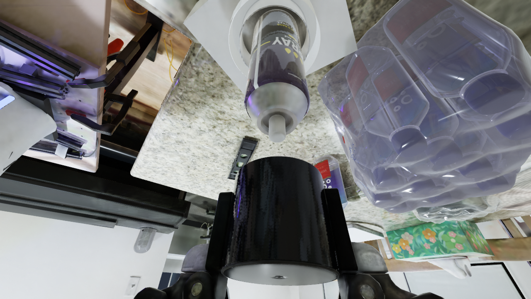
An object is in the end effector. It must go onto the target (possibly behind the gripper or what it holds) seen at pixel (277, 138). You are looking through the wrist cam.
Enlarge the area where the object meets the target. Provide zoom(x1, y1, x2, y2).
zoom(190, 80, 380, 270)
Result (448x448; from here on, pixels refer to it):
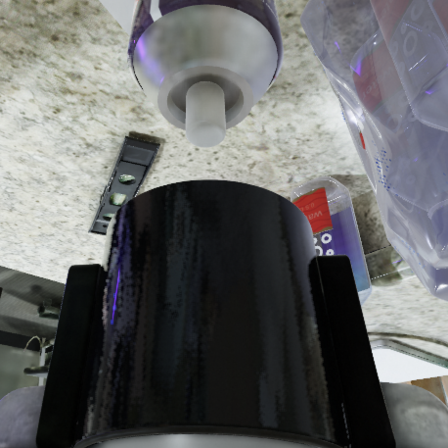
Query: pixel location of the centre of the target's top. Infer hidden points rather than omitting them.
(205, 137)
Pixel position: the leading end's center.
(208, 244)
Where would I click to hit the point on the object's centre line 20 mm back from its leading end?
(208, 320)
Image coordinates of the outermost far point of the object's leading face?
(208, 292)
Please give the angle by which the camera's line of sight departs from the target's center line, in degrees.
50
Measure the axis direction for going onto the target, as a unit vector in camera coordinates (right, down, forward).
[0.03, -0.81, 0.59]
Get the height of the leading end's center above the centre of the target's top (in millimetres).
33.2
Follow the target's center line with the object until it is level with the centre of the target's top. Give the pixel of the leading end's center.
(206, 143)
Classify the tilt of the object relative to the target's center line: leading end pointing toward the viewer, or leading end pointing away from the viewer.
away
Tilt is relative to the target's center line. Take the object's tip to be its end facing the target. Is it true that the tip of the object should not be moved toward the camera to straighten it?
No
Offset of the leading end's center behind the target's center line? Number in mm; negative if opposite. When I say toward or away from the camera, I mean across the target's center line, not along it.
3.2
